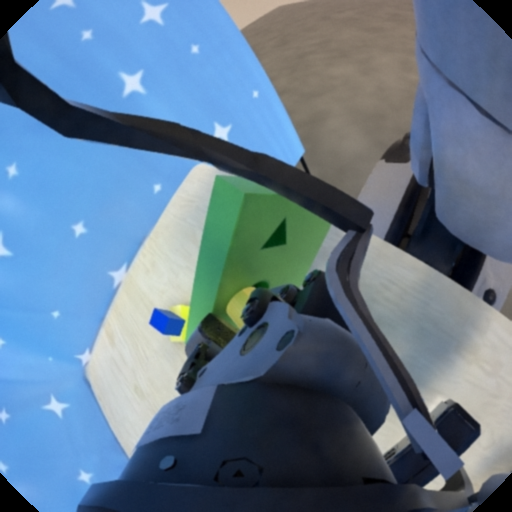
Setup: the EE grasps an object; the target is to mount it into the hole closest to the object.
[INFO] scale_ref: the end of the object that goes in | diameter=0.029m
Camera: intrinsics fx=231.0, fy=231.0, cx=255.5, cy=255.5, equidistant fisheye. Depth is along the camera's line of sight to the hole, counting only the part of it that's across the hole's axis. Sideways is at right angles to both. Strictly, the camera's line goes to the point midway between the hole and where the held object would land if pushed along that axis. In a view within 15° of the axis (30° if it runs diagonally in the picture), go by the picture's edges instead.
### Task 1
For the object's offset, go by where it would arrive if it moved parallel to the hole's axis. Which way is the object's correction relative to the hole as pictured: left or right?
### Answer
Right
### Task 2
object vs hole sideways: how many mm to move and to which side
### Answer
9.7 mm, right
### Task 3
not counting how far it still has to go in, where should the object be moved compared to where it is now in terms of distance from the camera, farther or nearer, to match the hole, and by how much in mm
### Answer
farther, 8.4 mm
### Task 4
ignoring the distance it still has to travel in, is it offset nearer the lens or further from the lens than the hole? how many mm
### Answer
nearer the lens, 8.4 mm
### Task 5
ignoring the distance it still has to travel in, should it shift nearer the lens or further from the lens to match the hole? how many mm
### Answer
further from the lens, 8.4 mm
